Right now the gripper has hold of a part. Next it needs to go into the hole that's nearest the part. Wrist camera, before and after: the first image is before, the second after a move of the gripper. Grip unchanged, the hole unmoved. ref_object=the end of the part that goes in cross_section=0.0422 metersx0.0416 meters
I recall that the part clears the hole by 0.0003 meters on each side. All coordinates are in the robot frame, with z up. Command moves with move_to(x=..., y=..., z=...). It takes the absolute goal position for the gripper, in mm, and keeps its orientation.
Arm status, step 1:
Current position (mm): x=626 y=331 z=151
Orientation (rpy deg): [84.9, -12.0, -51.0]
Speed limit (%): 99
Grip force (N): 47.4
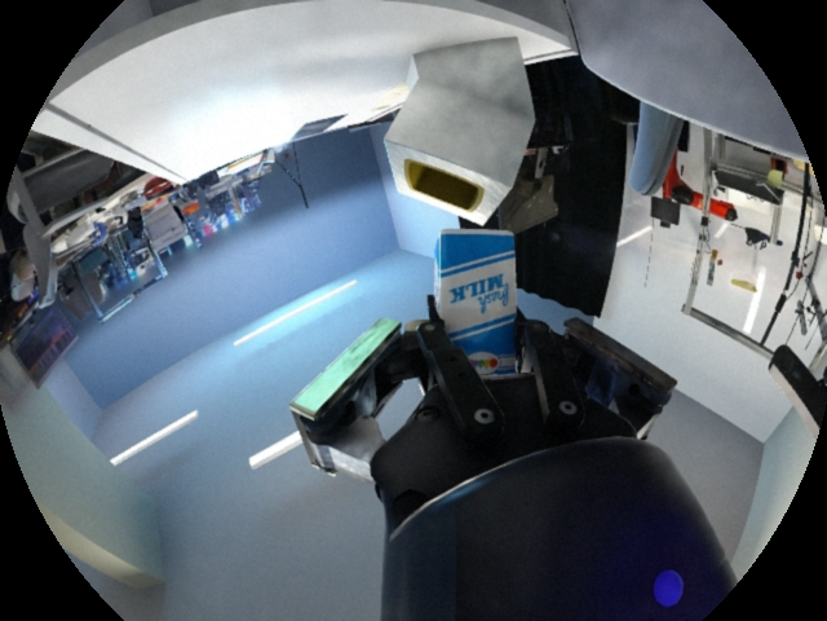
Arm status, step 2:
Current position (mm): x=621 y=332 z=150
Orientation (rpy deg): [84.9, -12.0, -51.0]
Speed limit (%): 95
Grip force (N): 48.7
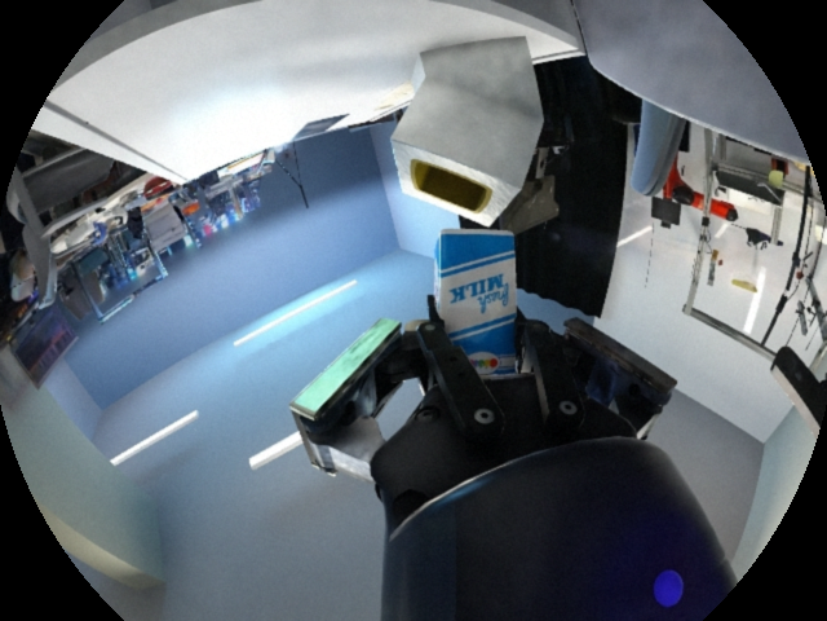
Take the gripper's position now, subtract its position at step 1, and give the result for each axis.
x=-5 y=1 z=-1
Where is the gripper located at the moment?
x=621 y=332 z=150
